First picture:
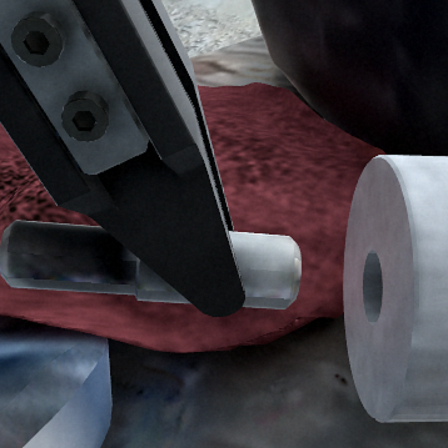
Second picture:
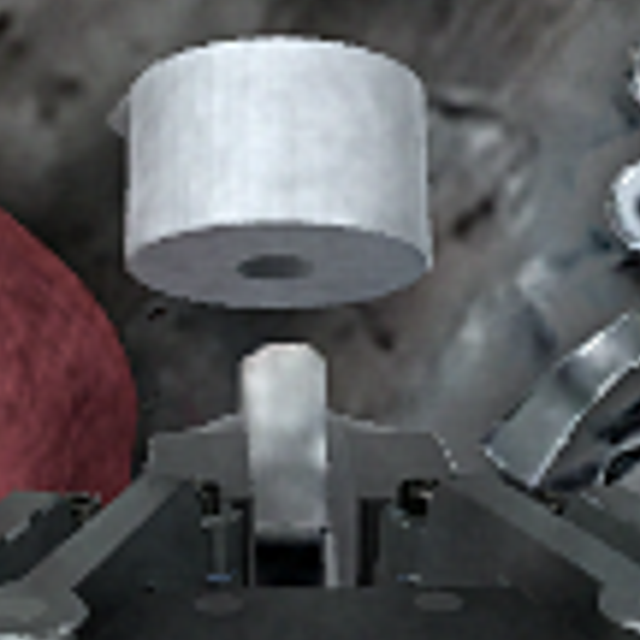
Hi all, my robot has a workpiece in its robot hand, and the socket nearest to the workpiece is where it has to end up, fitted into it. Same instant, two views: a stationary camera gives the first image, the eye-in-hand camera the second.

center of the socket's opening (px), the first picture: (372, 287)
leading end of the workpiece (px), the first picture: (295, 273)
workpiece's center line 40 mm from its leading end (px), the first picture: (60, 257)
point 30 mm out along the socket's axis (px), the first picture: (206, 286)
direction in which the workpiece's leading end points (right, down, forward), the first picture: [0.98, 0.07, 0.16]
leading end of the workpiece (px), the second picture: (282, 353)
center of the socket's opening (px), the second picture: (278, 268)
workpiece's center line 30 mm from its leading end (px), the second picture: (286, 552)
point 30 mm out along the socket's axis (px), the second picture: (279, 459)
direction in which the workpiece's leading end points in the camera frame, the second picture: [-0.01, -0.91, 0.42]
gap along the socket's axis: 14 mm
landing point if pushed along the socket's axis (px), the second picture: (282, 262)
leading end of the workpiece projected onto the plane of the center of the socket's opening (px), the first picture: (375, 273)
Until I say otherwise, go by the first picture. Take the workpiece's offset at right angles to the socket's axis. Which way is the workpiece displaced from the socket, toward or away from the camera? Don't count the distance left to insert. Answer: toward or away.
toward
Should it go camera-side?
No.
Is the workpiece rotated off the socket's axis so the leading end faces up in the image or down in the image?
down
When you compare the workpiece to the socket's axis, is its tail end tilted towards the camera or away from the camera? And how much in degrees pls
towards, 3 degrees
